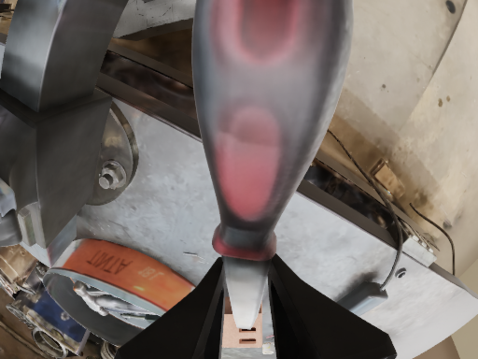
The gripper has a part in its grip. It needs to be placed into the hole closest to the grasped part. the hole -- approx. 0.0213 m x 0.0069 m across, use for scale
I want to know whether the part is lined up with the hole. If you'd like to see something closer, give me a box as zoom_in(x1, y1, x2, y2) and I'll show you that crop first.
zoom_in(200, 259, 300, 359)
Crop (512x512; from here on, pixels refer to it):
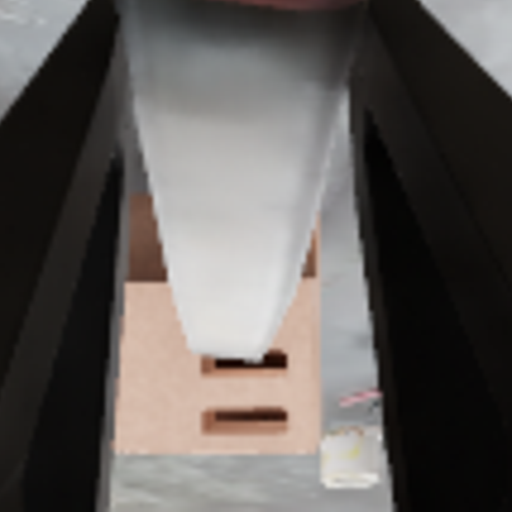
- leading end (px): (226, 350)
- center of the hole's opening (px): (244, 363)
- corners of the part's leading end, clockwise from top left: (192, 338), (262, 346), (261, 361), (190, 353)
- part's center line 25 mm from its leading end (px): (228, 331)
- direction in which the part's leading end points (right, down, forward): [0.01, 0.75, 0.66]
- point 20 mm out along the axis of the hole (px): (235, 369)
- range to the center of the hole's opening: 30.1 cm

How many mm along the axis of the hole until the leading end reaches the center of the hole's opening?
Can't tell exactly when looking along the axis: about 0 to 21 mm. A look from the side would settle it.
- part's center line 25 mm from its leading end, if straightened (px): (213, 356)
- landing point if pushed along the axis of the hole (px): (233, 347)

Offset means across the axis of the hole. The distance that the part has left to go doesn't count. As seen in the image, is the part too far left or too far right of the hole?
Too far left

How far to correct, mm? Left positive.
-2.6 mm

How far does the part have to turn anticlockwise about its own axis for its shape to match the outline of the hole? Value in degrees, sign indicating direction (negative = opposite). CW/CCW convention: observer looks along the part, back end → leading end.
7

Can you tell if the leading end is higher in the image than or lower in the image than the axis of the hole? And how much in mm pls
4.6 mm higher

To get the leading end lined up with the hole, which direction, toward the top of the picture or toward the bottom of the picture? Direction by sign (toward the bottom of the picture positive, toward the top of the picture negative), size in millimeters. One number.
4.6

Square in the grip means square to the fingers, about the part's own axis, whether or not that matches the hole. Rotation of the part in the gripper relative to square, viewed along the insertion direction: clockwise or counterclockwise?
Clockwise

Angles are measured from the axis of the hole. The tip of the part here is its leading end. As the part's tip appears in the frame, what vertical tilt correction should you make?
Tip tilted up

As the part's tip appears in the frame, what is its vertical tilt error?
Tip tilted down
